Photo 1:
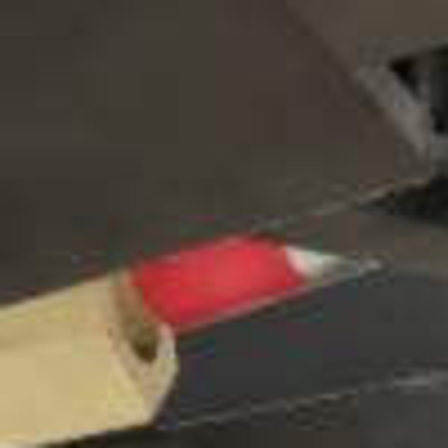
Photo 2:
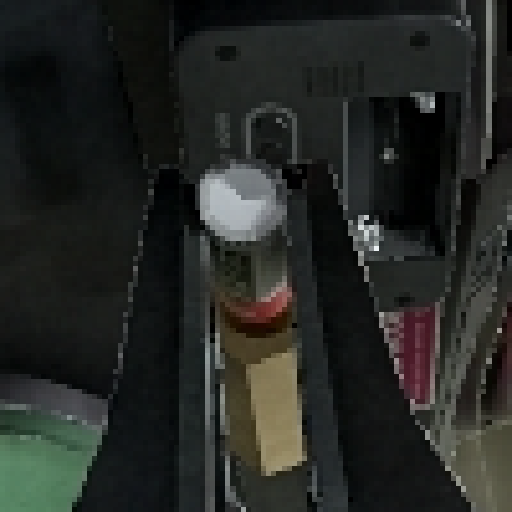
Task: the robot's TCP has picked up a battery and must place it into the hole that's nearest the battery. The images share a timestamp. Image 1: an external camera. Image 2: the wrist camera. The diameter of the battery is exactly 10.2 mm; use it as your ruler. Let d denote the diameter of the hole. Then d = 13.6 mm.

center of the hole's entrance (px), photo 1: [133, 286]
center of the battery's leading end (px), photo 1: [145, 281]
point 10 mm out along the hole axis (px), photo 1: [259, 261]
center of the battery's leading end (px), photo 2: [255, 291]
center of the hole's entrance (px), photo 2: [259, 295]
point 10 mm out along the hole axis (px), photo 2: [256, 263]
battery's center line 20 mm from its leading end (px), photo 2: [250, 255]
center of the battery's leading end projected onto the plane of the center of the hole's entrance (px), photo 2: [256, 293]
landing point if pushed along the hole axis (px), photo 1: [134, 283]
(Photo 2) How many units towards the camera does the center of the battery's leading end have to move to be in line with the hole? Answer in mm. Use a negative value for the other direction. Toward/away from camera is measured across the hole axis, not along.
0.3
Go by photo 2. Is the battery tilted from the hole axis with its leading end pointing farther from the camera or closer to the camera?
farther
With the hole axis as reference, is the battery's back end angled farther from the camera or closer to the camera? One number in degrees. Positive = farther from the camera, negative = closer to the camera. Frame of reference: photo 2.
-13.8
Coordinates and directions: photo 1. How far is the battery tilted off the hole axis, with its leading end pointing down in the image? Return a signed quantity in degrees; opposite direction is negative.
7.0
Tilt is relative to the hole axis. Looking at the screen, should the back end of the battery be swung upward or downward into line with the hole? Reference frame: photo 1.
downward
